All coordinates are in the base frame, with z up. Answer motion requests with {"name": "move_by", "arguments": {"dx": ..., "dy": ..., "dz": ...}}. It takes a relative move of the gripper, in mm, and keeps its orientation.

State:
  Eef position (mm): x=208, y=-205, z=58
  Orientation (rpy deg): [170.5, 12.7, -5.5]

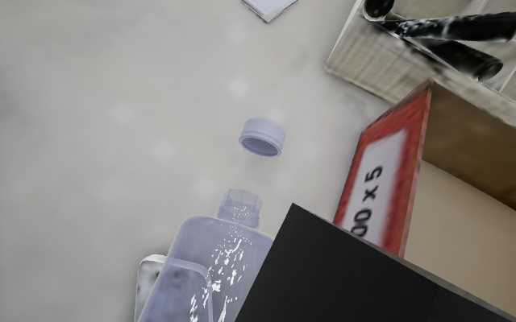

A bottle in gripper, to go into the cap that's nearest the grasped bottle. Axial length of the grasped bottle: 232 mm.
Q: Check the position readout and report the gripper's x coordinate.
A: 208
